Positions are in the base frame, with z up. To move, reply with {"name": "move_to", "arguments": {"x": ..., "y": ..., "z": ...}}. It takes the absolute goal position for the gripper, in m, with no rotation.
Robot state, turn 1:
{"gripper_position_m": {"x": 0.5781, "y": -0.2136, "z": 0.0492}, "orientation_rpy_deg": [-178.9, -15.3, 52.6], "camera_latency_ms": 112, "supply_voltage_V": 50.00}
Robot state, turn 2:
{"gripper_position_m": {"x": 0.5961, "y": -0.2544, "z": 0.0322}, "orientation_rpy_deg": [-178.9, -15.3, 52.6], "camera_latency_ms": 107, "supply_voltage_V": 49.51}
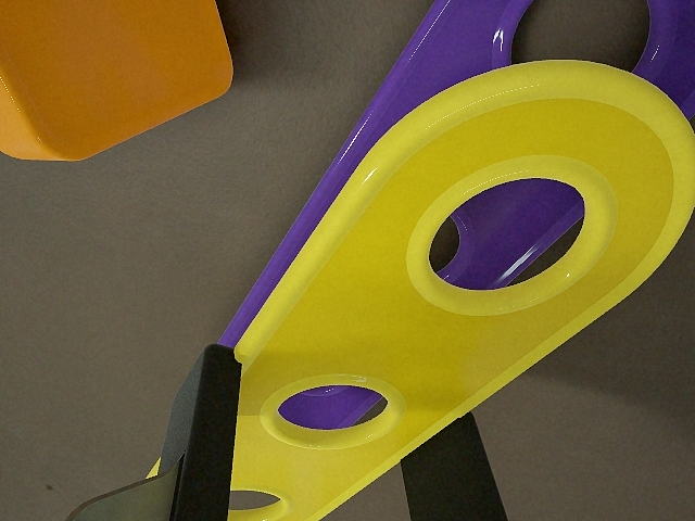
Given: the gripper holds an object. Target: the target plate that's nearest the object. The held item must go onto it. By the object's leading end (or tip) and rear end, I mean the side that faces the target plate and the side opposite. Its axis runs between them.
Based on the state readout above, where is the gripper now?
{"x": 0.5961, "y": -0.2544, "z": 0.0322}
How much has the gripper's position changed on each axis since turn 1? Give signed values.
{"x": 0.0180, "y": -0.0408, "z": -0.0170}
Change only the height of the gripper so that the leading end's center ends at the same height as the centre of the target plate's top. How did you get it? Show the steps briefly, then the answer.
Now at {"x": 0.5961, "y": -0.2544, "z": 0.0322}
Move by {"x": 0.0000, "y": 0.0000, "z": -0.0301}
x: 0.5961 + 0.0000 = 0.5961
y: -0.2544 + 0.0000 = -0.2544
z: 0.0322 - 0.0301 = 0.0021
So: {"name": "move_to", "arguments": {"x": 0.5961, "y": -0.2544, "z": 0.0021}}
